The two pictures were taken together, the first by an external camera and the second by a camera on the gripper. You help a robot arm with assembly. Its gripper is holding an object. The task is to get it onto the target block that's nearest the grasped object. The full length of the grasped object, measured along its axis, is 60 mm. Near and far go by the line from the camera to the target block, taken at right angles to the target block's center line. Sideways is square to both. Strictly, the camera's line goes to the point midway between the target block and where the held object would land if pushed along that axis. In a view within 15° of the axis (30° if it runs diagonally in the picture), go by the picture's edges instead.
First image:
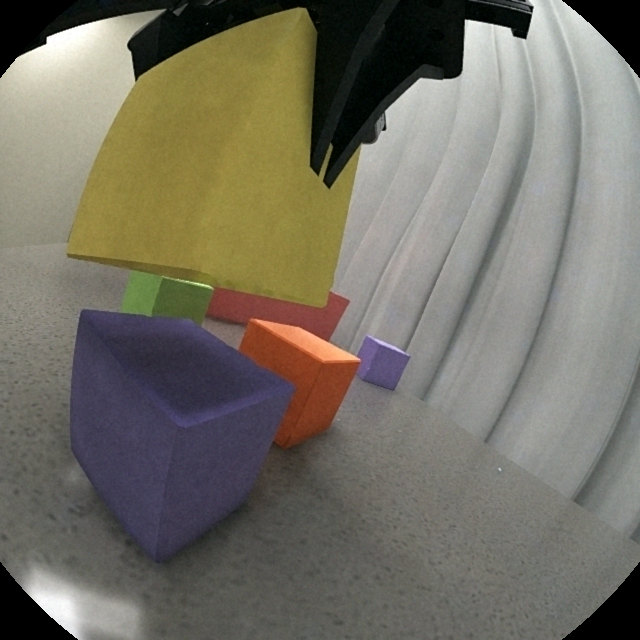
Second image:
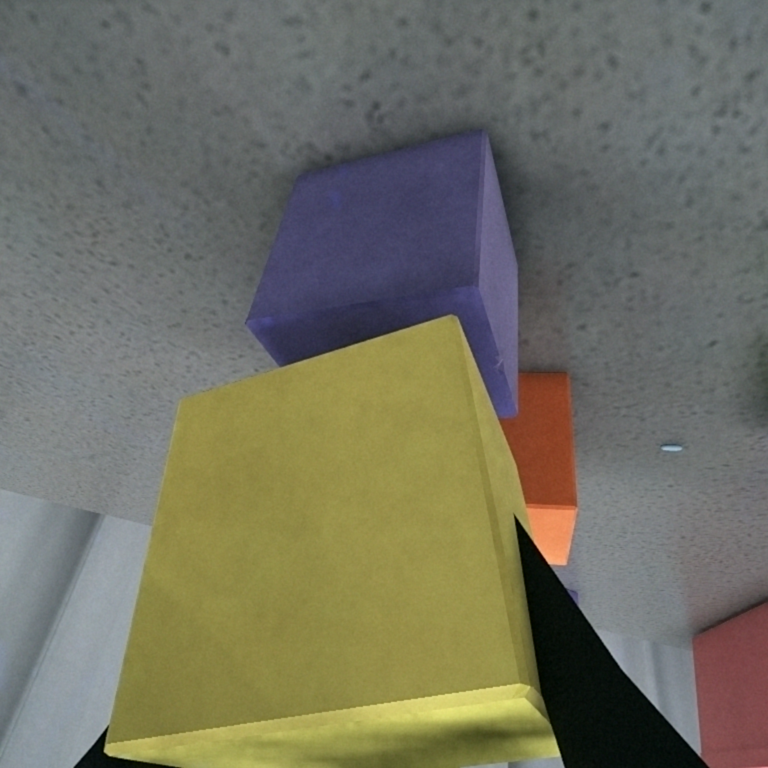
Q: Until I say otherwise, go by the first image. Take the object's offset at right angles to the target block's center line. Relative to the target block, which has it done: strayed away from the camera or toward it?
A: toward
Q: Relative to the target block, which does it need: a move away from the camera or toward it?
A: away
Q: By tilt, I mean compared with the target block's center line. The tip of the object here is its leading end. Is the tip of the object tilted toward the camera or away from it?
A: toward
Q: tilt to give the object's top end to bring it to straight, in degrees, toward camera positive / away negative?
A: +8°
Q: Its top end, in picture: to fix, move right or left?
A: right
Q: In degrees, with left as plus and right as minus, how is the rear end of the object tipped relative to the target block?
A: +9°
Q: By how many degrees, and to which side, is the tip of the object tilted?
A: 9° to the right
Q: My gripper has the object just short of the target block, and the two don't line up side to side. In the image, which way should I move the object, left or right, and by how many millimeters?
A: Right, 3.9 mm
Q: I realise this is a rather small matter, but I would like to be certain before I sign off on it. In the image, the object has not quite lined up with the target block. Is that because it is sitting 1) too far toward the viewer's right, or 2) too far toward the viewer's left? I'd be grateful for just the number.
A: 2
